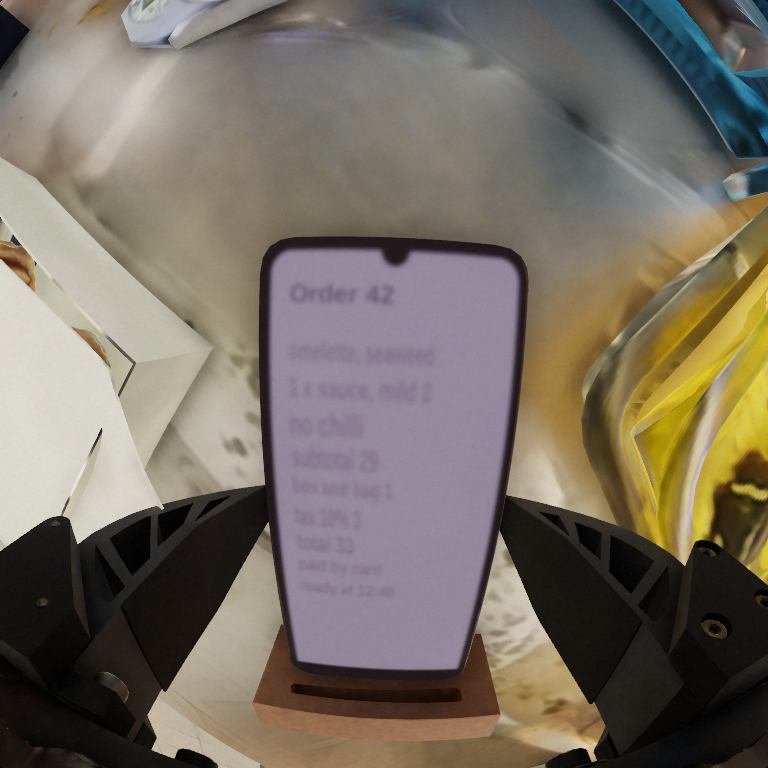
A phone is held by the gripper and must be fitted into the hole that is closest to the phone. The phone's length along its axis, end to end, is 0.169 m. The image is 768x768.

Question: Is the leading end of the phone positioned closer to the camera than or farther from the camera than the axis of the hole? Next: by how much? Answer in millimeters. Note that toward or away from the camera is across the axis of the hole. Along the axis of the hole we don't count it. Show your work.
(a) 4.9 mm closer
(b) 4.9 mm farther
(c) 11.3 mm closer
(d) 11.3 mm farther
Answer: Leading end at [376, 675], hole at [376, 694]
Gap along the axis ≈ 9.2 mm
Pushed straight in, it lands at [375, 686]
Its miss has a component of 8.2 px farther from the camera
Scale that way ≈ 1.67 px/mm
Offset = 8.2 / 1.67 = 4.9 mm
Answer: b
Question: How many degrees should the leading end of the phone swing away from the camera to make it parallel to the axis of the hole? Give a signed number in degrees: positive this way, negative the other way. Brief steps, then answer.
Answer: Leading end at [376, 675]
50 mm back along its center line: [379, 601]
If it were straight, that would be at [379, 598]
The difference has a component of 2.7 px closer to the camera
At about 1.77 px/mm, that's 2.7 / 1.77 = 1.5 mm
Its back end leans asin(1.5 / 50) = 2° that way, so its leading end points farther from the camera
Answer: -2
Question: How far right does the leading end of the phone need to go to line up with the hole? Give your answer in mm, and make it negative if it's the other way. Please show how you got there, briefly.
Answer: Leading end at [376, 675], hole at [376, 694]
Gap along the axis ≈ 9.2 mm
Pushed straight in, it lands at [375, 686]
Its miss has a component of 0.6 px left
Scale that way ≈ 2.25 px/mm
Offset = 0.6 / 2.25 = 0.3 mm
Answer: 0.3
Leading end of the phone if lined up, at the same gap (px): [376, 684]
